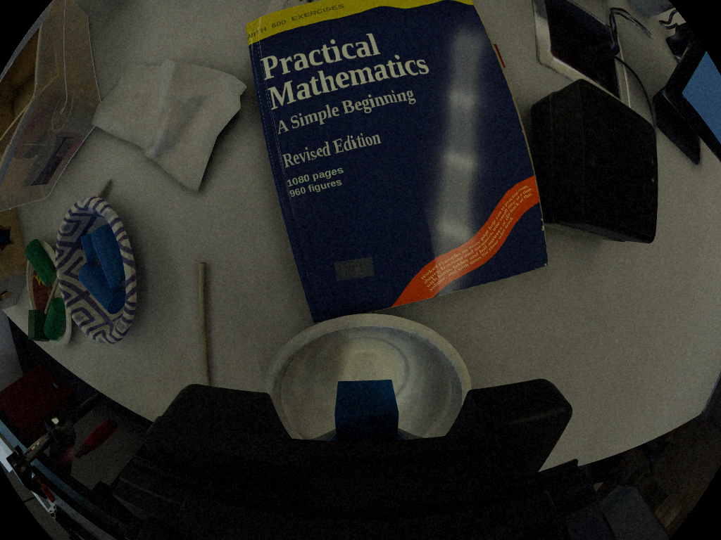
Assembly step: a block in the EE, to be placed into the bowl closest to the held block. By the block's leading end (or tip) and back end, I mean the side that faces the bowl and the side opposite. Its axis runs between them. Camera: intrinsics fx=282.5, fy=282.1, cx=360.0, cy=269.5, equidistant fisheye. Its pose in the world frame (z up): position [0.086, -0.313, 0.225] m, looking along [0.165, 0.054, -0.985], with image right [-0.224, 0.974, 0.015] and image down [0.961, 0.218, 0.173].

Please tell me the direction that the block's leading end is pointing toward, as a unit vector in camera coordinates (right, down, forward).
[-0.02, -0.19, 0.98]
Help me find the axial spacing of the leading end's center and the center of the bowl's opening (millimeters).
31.1 mm
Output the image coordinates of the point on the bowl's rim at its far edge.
(370, 471)
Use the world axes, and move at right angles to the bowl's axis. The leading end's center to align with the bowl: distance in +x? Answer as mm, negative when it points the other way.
17.6
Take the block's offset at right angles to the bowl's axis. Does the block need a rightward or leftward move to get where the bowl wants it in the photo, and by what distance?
Rightward, 1.6 mm
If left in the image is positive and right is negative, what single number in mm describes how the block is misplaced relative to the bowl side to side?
+1.6 mm
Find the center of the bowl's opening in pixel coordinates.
(367, 412)
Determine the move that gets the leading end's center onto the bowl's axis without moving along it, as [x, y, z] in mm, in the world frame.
[17.6, 6.7, 0.0]
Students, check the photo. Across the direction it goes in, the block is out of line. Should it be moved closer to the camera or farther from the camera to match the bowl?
Farther
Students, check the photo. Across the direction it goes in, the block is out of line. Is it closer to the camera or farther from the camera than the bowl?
Closer
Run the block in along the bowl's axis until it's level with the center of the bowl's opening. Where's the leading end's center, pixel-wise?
(364, 392)
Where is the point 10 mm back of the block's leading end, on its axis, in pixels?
(366, 431)
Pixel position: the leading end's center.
(365, 420)
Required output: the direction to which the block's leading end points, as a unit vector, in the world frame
[-0.01, 0.00, -1.00]
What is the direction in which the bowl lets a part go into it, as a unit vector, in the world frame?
[0.00, 0.00, -1.00]
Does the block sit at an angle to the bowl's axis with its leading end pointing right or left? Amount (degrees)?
left, 0.1°
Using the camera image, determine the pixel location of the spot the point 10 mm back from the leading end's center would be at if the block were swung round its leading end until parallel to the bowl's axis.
(366, 431)
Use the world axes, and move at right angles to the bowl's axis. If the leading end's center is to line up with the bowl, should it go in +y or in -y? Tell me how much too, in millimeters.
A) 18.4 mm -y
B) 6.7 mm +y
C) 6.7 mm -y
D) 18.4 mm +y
B
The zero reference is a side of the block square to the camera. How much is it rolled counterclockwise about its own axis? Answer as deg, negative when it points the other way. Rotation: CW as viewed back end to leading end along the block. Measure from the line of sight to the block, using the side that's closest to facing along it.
-1.3
